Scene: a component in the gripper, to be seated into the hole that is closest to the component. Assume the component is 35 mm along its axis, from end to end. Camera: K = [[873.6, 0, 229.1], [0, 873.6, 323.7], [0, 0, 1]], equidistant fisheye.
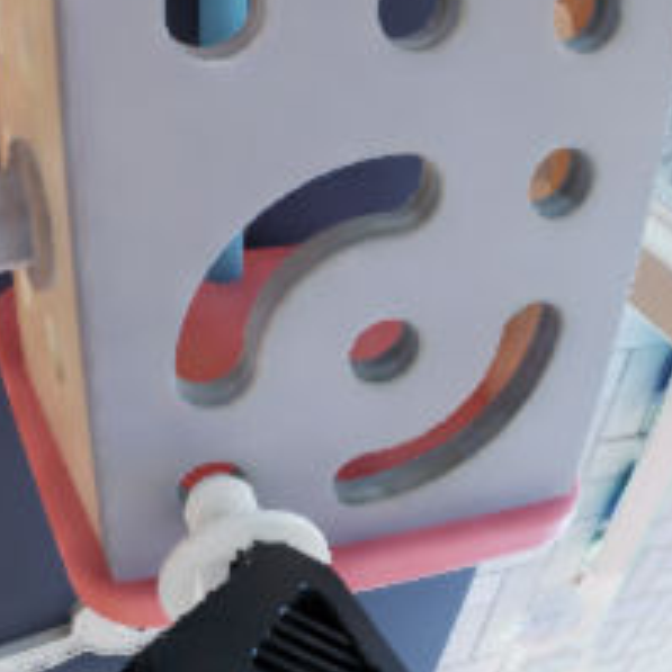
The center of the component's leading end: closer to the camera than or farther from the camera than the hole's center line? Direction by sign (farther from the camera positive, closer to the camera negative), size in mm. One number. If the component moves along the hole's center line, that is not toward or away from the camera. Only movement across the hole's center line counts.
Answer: 2

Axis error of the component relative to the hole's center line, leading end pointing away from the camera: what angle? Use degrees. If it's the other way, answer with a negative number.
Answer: 1
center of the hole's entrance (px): x=212, y=490
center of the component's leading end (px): x=216, y=497
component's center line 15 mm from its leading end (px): x=233, y=545
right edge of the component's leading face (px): x=246, y=486
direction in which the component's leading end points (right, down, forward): [-0.24, -0.51, 0.83]
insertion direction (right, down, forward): [-0.25, -0.52, 0.82]
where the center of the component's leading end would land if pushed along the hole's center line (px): x=215, y=495
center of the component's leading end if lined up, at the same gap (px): x=212, y=492
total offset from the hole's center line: 2 mm
